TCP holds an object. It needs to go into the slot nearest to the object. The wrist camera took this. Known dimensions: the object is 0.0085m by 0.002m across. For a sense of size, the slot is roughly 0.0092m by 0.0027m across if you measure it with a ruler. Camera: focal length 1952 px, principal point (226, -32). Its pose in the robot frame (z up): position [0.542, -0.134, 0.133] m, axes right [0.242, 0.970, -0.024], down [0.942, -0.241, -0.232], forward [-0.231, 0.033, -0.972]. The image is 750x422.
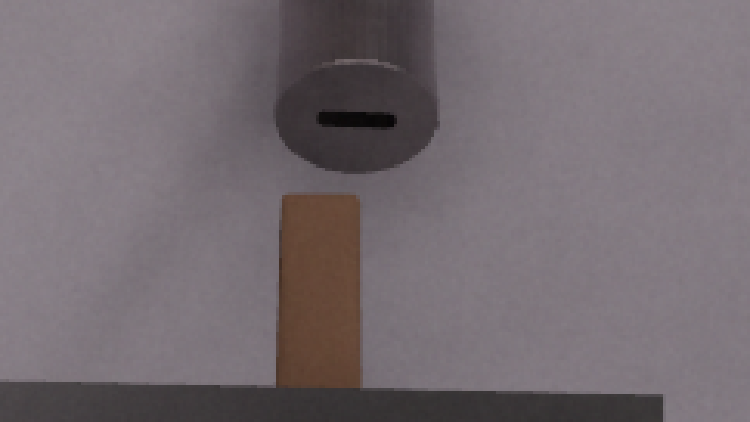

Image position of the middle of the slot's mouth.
(356, 119)
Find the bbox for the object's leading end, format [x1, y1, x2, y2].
[281, 190, 359, 203]
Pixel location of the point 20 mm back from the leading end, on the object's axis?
(318, 351)
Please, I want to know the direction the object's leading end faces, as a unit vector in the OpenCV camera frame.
[0.04, -0.69, 0.72]
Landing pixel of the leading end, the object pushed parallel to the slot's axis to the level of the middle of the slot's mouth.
(321, 86)
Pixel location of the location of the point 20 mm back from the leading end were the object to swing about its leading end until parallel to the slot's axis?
(318, 350)
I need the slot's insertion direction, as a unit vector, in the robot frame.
[-0.80, 0.23, -0.55]
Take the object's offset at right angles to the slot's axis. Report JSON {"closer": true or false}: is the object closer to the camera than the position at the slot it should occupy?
{"closer": true}
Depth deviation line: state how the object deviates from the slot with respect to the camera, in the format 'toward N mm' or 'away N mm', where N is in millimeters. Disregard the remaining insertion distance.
toward 5.6 mm
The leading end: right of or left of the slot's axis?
Left
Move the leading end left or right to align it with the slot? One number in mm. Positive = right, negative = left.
4.0
